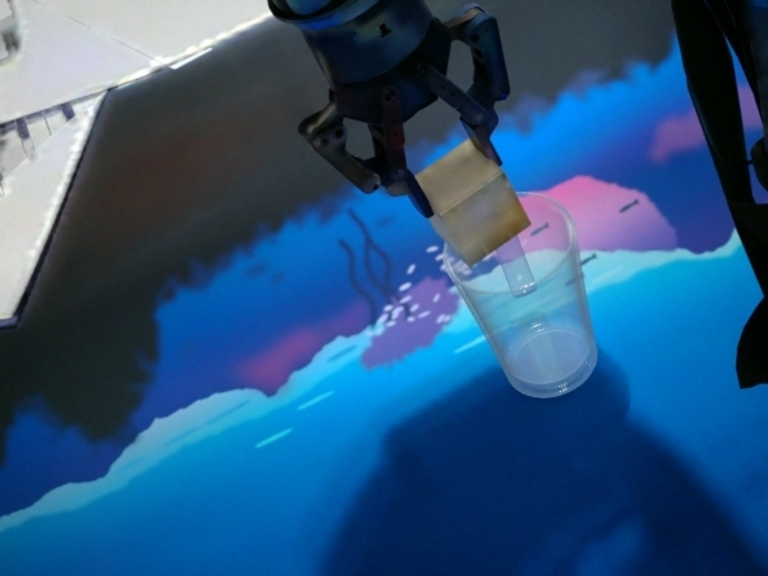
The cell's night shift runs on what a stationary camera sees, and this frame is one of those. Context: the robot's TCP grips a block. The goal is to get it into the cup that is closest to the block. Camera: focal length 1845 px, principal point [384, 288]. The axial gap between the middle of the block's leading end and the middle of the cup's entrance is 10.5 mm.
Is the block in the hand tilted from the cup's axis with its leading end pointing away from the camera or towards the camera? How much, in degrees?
towards, 5°
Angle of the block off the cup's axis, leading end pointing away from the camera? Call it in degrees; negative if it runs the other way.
-5
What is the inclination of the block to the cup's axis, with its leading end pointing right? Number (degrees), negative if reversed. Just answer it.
+6
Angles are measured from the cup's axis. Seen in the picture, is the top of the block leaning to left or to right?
left
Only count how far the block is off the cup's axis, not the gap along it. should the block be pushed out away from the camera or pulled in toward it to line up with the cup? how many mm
pulled in toward the camera, 8 mm
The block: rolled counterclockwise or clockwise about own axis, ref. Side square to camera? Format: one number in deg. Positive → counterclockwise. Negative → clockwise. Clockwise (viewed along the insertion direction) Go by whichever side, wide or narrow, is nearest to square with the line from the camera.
+11
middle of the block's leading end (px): [483, 229]
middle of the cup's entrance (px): [508, 241]
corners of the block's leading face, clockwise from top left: [436, 233], [496, 191], [532, 224], [469, 268]
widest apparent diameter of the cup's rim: 129 px
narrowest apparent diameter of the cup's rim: 91 px
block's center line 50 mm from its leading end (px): [454, 175]
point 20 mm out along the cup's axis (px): [501, 220]
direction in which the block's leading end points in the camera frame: [0.40, 0.67, 0.62]
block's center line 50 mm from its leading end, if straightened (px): [464, 177]
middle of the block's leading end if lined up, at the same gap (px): [504, 230]
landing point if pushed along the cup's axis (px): [487, 239]
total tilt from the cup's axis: 8°
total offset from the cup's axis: 15 mm
